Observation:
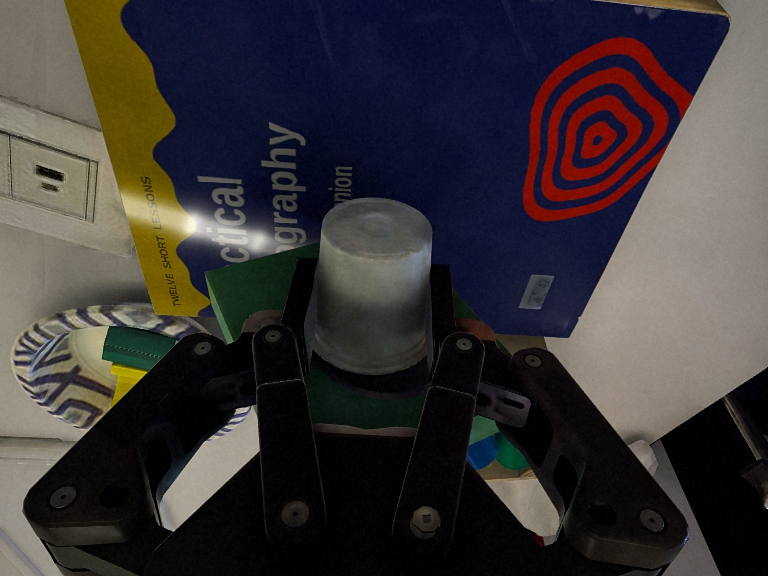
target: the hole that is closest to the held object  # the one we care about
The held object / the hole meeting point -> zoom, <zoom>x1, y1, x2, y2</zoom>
<zoom>190, 170, 490, 470</zoom>
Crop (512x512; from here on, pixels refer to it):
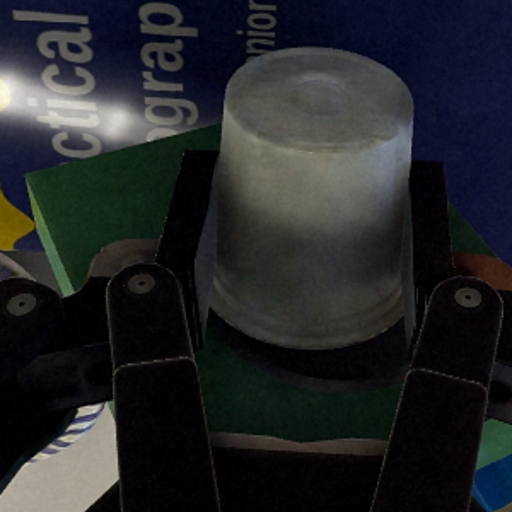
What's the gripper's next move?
Tilt the held object's rear end 3 deg toward the camera, pivoting on its leading end. Move the held object 6.5 mm right and 4.0 mm toward the camera. Then guide it straight in.
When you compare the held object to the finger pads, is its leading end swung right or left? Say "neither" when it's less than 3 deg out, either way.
neither
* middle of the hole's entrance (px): (335, 284)
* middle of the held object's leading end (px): (307, 263)
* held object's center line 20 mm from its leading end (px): (313, 195)
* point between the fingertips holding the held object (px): (311, 189)
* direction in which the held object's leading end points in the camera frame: [-0.07, 0.76, 0.64]
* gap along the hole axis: 1.8 mm
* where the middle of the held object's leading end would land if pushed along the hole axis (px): (307, 269)
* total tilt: 3 deg
